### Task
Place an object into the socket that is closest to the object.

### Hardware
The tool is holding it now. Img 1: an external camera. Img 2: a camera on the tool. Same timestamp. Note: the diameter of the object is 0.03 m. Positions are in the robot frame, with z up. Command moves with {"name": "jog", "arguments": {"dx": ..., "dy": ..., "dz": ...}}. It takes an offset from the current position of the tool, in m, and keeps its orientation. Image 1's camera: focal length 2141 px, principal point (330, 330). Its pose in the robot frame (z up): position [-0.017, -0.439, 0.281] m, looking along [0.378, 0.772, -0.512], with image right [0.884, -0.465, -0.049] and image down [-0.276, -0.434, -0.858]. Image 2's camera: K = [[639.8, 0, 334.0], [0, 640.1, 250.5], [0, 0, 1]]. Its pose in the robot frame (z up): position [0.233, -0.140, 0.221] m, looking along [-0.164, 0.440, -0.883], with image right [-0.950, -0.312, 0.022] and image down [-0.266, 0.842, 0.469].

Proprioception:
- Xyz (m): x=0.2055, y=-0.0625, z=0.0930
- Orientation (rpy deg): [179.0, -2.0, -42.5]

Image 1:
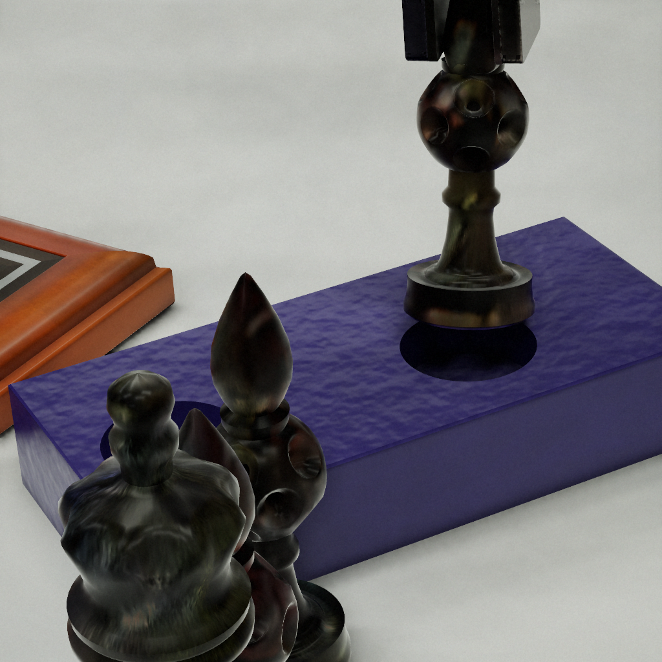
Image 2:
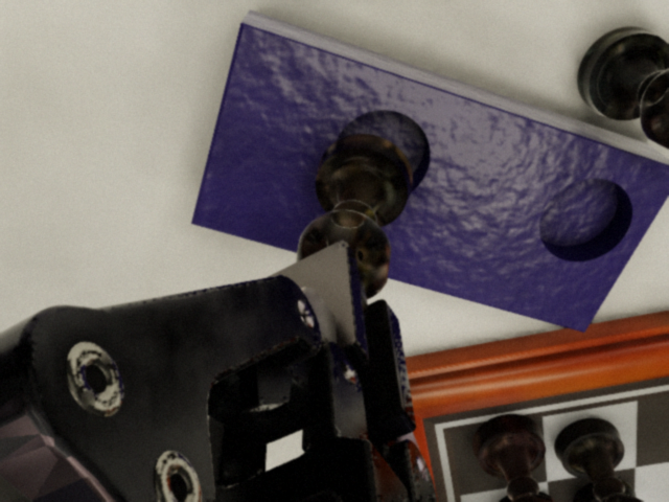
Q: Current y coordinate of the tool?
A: -0.0625
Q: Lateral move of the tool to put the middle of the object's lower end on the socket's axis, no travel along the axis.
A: {"name": "jog", "arguments": {"dx": -0.0037, "dy": -0.0057, "dz": 0.0000}}
